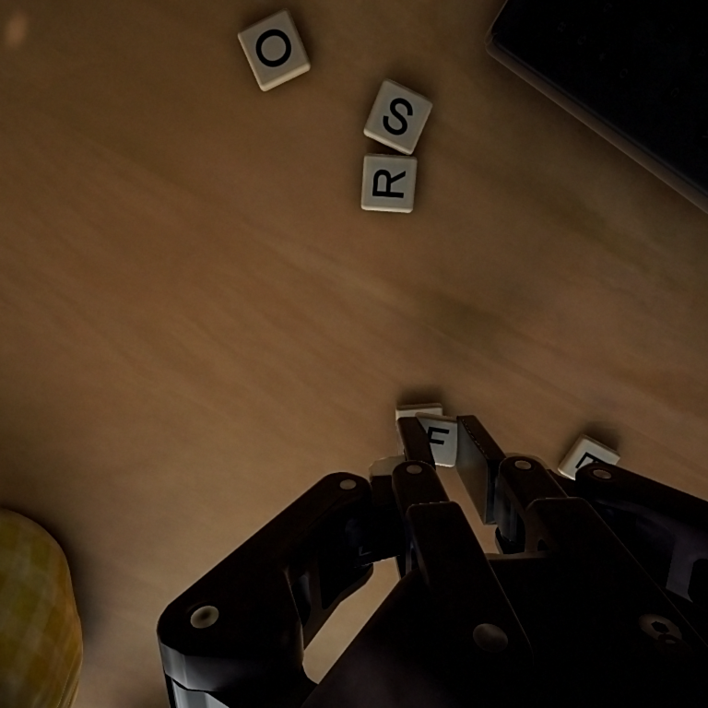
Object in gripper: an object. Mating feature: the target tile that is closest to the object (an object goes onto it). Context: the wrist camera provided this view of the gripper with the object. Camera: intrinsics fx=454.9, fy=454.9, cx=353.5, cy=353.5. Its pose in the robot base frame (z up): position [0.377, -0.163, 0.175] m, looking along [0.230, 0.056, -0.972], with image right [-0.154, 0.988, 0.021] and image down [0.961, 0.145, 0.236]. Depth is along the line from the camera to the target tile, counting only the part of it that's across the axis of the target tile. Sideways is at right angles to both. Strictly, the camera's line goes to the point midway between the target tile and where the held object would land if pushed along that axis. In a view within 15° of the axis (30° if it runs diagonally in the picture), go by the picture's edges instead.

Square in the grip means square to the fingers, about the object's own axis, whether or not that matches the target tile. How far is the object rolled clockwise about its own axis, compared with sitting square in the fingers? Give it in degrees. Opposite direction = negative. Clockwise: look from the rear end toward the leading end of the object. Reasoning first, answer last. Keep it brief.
Across its leading end, its midline runs from (409, 433) to (458, 440)
Square in the fingers, that would run from (409, 438) to (458, 436)
So it's rolled about 12° clockwise
So: 12
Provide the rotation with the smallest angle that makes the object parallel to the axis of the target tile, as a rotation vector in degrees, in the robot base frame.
[1, -2, 0]
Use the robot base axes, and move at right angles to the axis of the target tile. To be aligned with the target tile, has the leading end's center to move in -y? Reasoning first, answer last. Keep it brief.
Move right ≈ -3.6 mm, along [-0.54, 0.84, 0.00]
Move away from the camera ≈ 0.5 mm, along [0.84, 0.54, 0.00]
y: -3.6 × 0.84 + 0.5 × 0.54 = -2.8 mm
So: yes
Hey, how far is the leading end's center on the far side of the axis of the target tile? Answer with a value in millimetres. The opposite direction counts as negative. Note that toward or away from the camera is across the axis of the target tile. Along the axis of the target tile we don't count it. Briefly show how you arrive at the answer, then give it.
Leading end at (433, 437), target tile at (420, 429)
Gap along the axis ≈ 12.1 mm
Pushed straight on, it lands at (428, 424)
Its miss has a component of 1.1 px towards the camera
Scale that way ≈ 2.31 px/mm
Offset = 1.1 / 2.31 = 0.5 mm
So: -0.5
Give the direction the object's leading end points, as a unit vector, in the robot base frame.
[-0.03, -0.01, -1.00]
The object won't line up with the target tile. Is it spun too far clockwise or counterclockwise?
It's spun 15° too far clockwise.
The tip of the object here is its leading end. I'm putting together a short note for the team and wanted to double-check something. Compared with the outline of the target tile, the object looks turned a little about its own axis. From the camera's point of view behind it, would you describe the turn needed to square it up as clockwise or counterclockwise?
Counterclockwise
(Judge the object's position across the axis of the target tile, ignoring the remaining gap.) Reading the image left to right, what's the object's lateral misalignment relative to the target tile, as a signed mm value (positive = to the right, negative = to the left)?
+3.6 mm
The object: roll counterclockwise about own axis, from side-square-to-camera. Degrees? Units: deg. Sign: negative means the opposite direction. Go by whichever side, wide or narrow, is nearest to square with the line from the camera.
-35
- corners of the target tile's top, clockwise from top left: (395, 408), (443, 405), (444, 448), (398, 452)
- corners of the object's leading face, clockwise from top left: (415, 410), (464, 418), (452, 463), (404, 455)
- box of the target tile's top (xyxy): [395, 405, 444, 452]
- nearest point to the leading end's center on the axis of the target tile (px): (425, 441)
